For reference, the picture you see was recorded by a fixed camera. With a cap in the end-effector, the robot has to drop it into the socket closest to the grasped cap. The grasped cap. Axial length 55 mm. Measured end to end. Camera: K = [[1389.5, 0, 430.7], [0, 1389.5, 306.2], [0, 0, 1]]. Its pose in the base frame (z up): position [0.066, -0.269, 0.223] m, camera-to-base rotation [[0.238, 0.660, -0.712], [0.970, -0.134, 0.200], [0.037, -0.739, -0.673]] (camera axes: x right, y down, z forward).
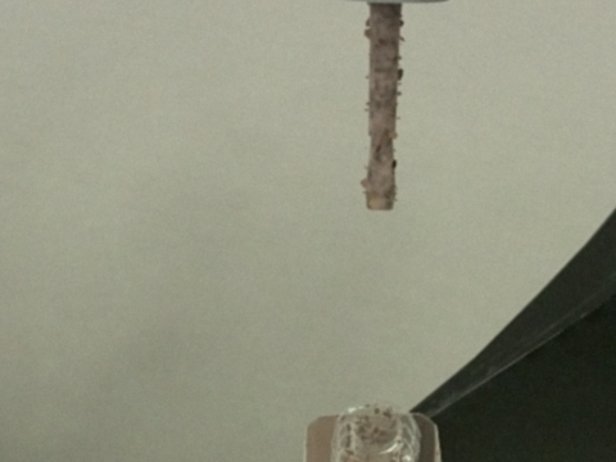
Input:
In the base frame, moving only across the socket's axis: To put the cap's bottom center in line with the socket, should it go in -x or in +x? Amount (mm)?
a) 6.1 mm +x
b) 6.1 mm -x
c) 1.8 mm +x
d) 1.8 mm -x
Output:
c

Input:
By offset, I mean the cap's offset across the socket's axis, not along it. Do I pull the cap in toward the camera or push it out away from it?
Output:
Pull it in toward the camera, 1.8 mm.

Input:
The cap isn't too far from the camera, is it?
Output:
Yes, it is.

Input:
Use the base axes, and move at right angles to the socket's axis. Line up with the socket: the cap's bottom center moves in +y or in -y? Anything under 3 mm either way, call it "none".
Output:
none

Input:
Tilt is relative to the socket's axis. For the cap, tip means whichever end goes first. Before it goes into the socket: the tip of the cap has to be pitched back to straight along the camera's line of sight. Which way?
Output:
Away from the lens

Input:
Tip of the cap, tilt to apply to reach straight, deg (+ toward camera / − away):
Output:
-25°

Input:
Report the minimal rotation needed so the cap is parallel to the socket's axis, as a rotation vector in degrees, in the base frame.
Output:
[6, 25, 0]

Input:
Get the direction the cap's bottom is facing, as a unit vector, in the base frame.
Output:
[0.41, -0.11, -0.90]

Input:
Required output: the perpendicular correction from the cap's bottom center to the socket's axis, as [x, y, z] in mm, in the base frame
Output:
[1.8, -0.3, 0.0]

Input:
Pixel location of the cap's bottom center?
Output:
[378, 212]

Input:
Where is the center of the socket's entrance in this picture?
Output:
[376, 425]

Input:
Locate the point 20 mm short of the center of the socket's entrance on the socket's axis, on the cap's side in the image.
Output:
[377, 316]

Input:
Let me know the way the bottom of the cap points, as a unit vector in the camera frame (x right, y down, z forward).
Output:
[-0.04, 0.96, 0.29]

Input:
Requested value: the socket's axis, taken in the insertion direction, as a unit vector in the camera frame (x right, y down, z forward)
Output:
[-0.04, 0.74, 0.67]

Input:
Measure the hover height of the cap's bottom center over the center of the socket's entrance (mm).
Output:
35.2 mm

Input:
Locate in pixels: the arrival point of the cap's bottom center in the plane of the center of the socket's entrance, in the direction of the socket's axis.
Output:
[375, 415]

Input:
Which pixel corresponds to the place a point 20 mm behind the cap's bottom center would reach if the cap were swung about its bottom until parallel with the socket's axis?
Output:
[381, 68]
